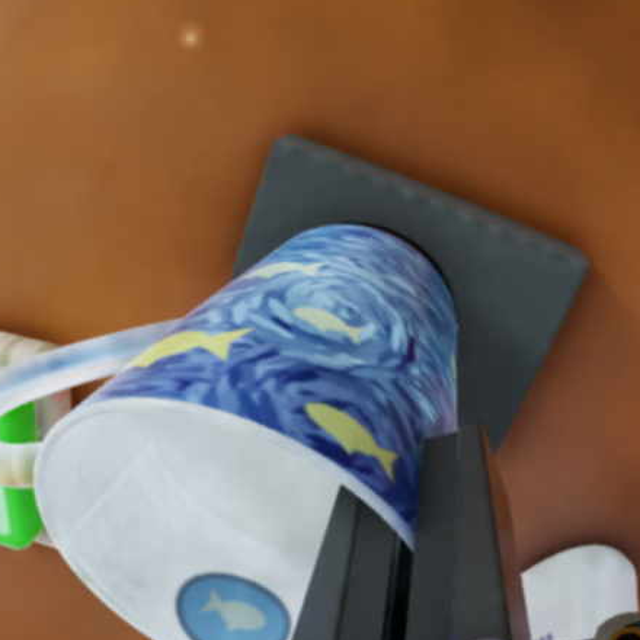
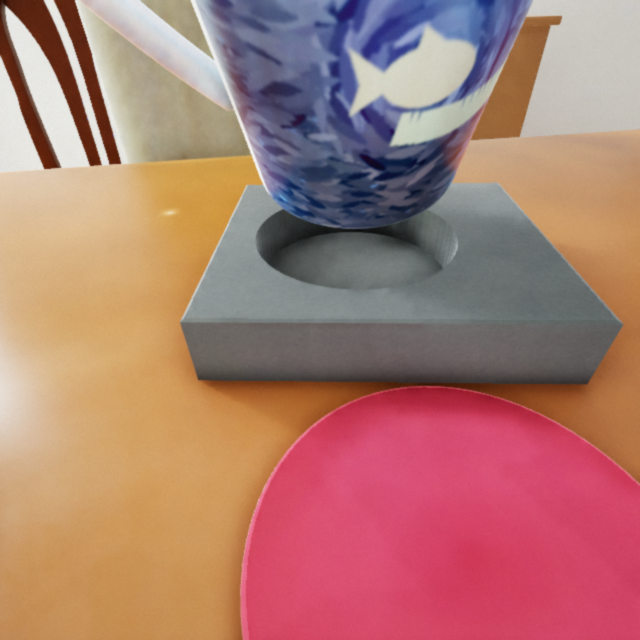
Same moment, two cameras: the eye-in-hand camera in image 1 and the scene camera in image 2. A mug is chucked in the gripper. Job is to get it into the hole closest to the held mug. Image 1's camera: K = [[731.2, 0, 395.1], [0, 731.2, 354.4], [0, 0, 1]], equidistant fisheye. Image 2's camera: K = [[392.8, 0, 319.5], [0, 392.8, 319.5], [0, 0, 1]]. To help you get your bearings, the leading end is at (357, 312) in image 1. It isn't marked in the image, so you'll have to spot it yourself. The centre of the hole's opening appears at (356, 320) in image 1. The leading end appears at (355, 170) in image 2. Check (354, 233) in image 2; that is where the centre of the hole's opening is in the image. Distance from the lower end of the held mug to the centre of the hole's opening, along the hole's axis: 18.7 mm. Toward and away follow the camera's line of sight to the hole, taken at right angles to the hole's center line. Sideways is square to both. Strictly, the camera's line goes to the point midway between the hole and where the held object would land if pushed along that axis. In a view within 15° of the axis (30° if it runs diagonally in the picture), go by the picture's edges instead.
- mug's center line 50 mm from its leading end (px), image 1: (308, 409)
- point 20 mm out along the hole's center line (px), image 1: (346, 341)
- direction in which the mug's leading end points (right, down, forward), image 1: [0.23, -0.57, 0.79]
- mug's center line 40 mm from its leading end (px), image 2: (358, 34)
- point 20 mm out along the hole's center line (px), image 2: (357, 176)
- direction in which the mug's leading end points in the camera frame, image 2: [0.05, 0.59, 0.80]
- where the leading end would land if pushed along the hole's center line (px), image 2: (353, 220)
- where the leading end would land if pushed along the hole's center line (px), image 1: (366, 295)
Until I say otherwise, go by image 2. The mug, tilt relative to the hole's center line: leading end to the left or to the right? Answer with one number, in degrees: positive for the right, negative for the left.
1
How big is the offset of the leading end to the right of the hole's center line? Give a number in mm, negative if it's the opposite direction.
-1
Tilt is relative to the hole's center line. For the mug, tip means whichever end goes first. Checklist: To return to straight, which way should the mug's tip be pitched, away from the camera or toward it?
The tip should be pitched 14° toward the camera.
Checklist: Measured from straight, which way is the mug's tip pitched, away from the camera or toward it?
The tip is pitched 14° away from the camera.
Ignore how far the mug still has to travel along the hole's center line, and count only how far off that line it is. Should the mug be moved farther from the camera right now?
No
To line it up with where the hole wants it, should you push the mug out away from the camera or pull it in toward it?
Pull in
